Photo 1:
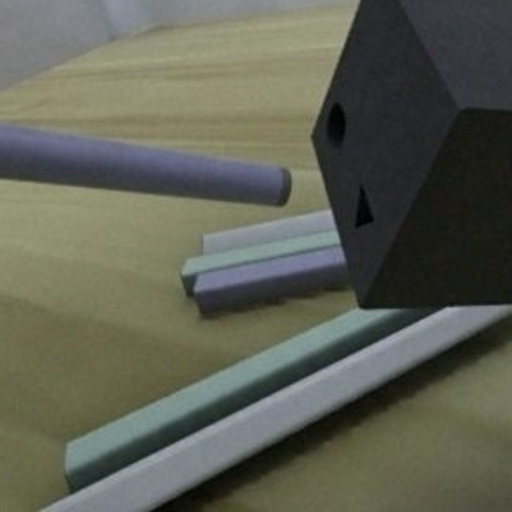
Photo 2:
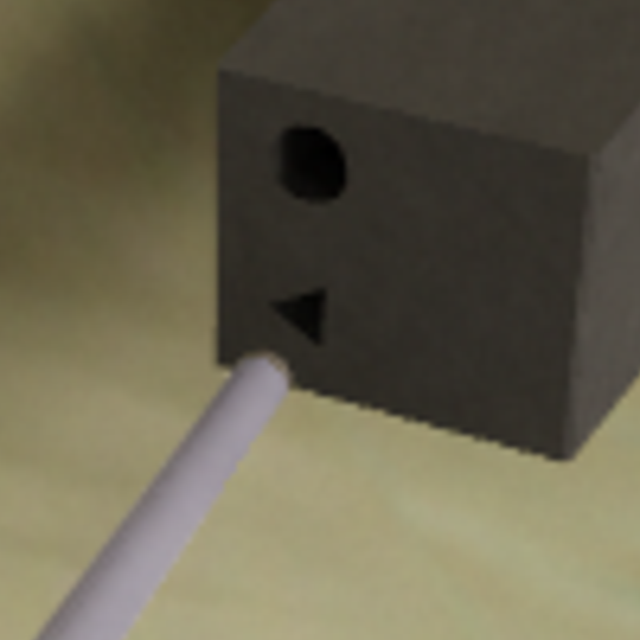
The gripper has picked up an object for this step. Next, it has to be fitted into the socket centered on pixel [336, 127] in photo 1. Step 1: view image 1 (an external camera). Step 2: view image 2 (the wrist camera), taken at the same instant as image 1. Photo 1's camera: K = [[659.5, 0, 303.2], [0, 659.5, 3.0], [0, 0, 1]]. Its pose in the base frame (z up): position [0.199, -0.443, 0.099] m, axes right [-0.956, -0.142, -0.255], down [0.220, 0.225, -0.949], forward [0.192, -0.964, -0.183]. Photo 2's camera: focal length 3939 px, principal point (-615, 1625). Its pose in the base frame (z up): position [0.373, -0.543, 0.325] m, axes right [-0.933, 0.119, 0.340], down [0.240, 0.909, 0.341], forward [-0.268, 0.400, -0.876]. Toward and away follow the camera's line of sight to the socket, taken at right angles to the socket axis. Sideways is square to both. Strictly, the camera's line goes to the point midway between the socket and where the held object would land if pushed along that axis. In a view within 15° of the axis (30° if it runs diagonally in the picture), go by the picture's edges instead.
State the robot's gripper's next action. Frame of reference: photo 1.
Swing the object's back end 6° toward the bottom of the picture and 3° further from the camera, pivoting on its leading end. Move the object 6.7 mm toward the top of the picture and 8.8 mm further from the camera. Then guide it straight in.
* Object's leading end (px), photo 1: (285, 187)
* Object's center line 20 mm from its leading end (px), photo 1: (85, 161)
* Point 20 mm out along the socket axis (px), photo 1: (170, 119)
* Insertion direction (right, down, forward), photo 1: [0.95, 0.11, 0.30]
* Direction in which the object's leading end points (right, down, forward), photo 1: [0.92, 0.21, 0.33]
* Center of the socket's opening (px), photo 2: (308, 164)
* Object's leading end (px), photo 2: (266, 372)
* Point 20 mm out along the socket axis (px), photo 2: (165, 324)
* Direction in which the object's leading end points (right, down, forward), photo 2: [0.50, -0.72, 0.48]
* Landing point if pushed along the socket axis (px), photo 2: (326, 303)
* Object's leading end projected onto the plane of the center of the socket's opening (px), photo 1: (364, 189)
